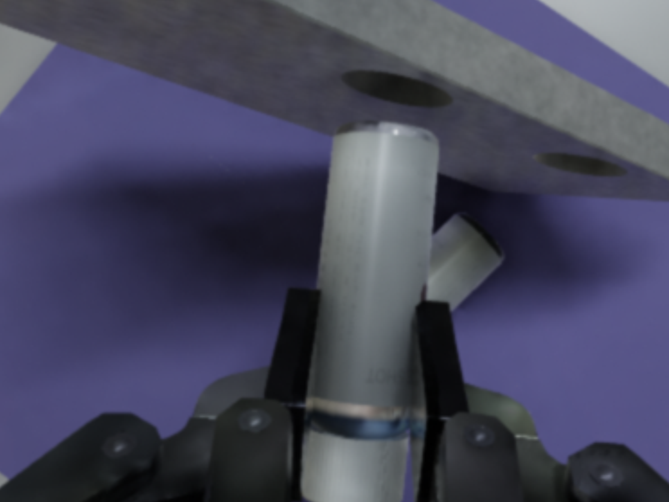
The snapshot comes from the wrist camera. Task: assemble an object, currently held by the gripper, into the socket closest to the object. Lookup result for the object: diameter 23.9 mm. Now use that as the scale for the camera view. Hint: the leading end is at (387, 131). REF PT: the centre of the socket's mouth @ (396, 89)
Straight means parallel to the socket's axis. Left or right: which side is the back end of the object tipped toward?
Right
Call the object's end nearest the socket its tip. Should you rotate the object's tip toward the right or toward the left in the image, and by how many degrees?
Toward the right, 7°
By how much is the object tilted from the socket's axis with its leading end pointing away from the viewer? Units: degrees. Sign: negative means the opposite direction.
+1
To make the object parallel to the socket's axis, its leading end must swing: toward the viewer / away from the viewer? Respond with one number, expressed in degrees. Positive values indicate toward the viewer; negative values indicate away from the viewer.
+1
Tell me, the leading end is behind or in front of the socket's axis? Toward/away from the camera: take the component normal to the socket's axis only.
behind
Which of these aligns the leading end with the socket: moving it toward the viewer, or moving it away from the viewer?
toward
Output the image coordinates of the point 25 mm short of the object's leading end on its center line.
(376, 242)
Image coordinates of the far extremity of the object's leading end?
(385, 141)
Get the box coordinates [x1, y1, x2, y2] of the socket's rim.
[340, 70, 452, 107]
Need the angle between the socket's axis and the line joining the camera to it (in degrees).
76
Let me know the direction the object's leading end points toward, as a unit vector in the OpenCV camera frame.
[0.10, -0.98, 0.19]
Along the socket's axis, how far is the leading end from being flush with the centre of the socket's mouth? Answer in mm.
8.1 mm
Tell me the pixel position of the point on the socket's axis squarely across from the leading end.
(388, 125)
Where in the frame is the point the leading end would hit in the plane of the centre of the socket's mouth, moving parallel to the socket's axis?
(394, 97)
